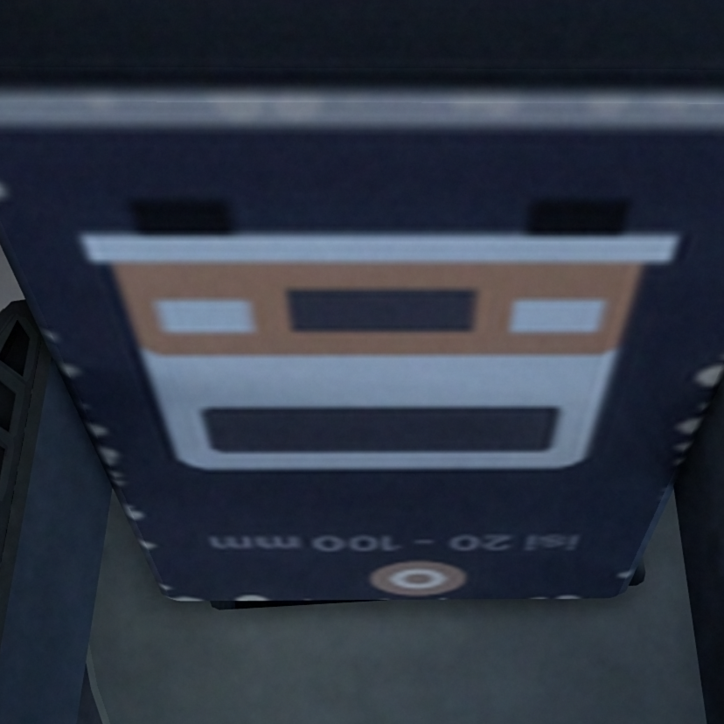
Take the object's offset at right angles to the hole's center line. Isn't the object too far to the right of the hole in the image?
No
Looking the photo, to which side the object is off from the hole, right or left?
Left
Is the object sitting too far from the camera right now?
No
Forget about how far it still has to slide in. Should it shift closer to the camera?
No
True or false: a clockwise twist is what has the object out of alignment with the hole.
True
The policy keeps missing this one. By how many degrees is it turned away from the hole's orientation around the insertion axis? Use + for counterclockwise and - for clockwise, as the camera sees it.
-2.8°
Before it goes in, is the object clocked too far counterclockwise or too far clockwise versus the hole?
clockwise
